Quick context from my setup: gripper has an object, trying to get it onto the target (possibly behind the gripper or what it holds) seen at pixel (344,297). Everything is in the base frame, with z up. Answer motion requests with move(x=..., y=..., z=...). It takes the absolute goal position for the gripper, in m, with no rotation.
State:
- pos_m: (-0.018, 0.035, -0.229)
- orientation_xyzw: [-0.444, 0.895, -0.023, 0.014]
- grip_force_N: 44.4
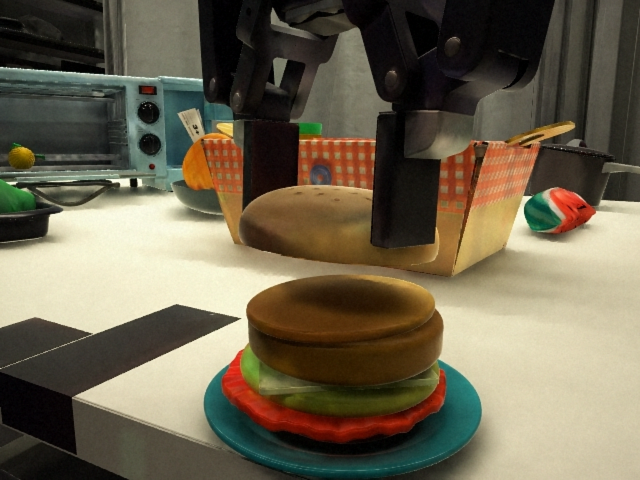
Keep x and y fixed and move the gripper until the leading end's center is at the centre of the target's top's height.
move(x=-0.018, y=0.035, z=-0.245)
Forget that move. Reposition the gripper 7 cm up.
move(x=-0.018, y=0.035, z=-0.159)
